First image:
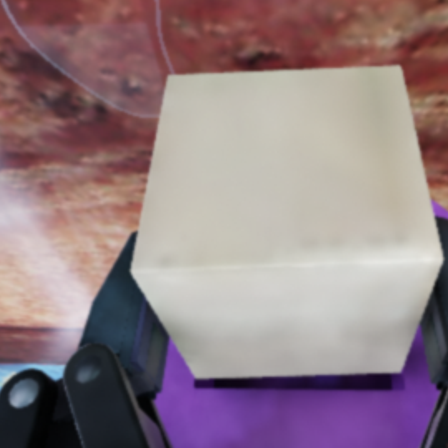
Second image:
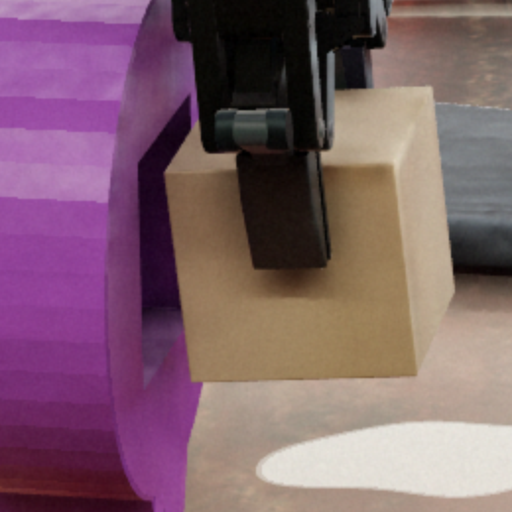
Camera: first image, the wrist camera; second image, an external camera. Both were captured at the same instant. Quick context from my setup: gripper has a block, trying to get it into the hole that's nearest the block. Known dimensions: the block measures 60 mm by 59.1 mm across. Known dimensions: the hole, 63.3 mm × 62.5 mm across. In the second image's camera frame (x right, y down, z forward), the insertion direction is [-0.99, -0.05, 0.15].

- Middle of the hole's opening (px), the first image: (300,300)
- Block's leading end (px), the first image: (295,287)
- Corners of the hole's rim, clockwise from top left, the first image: (219,230), (387,230), (405,390), (192,388)
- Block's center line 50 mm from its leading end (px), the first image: (287,184)
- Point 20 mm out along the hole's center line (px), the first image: (298,264)
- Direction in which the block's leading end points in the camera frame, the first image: [0.03, 0.56, 0.83]
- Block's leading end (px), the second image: (201,237)
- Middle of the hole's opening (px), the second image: (167,239)
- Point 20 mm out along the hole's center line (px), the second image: (241,243)
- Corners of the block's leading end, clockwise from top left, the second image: (212,94), (237,298), (189,384), (162,172)
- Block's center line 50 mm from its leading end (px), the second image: (386,230)
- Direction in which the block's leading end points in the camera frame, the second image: [-0.98, 0.03, 0.19]
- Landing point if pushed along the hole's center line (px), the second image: (168,235)
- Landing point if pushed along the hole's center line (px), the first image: (297,302)
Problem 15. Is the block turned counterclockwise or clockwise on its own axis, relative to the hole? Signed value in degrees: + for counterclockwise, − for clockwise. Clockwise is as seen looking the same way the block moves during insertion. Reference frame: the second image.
3
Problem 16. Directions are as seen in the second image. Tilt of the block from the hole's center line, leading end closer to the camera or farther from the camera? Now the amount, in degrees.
Farther, 2 deg
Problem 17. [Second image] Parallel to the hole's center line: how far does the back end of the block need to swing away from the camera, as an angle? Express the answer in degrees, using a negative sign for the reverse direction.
2
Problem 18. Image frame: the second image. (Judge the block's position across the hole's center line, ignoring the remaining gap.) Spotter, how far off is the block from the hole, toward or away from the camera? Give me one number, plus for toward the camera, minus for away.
-0.9 mm
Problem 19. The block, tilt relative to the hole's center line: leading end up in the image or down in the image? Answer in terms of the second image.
Down
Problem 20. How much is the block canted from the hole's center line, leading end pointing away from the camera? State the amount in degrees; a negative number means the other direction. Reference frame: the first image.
5
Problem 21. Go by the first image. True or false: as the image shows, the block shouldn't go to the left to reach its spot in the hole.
True
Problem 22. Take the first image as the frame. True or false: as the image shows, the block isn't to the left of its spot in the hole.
False
